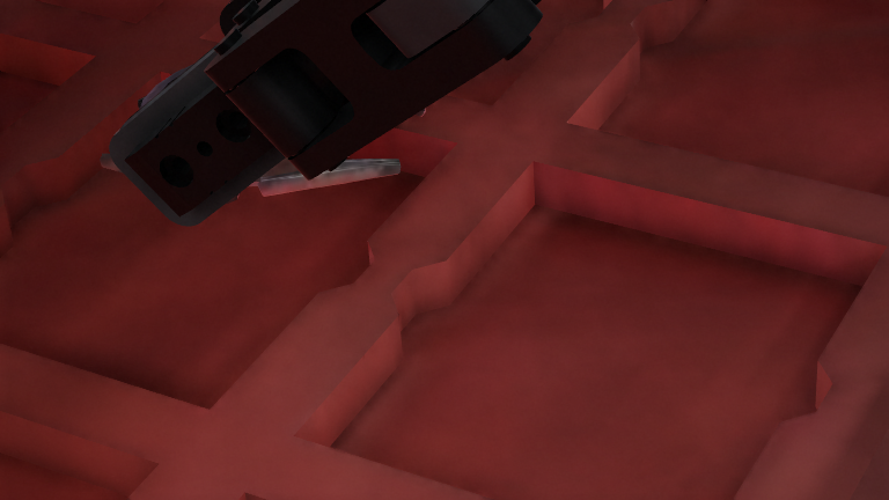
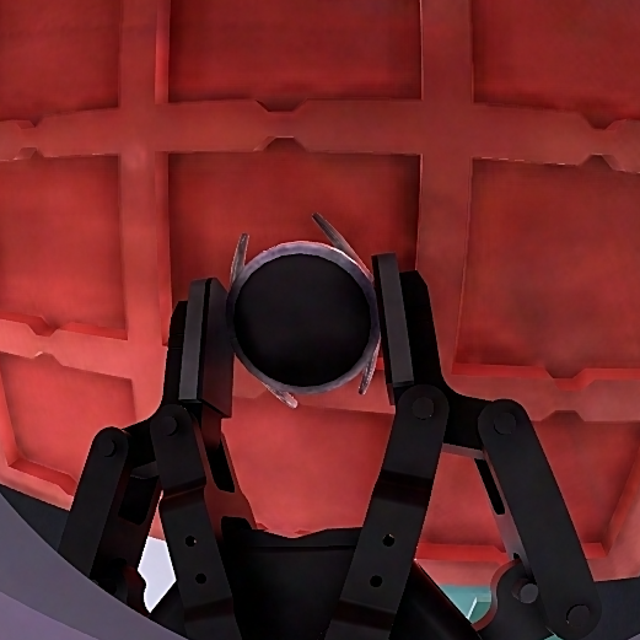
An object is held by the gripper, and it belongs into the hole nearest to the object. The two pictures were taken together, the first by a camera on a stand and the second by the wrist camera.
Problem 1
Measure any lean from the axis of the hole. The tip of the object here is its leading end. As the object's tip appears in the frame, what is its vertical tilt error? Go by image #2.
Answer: Tip tilted down
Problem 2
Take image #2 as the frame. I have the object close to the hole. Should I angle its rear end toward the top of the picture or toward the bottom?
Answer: Bottom
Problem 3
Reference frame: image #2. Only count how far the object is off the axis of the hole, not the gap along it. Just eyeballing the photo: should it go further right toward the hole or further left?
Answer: It should go further left.
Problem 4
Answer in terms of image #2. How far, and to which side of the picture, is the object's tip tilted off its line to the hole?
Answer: 3.1° to the left
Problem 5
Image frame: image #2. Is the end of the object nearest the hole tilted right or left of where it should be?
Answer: left
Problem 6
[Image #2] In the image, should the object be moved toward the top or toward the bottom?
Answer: Top
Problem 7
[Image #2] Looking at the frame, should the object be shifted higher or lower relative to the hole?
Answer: Higher
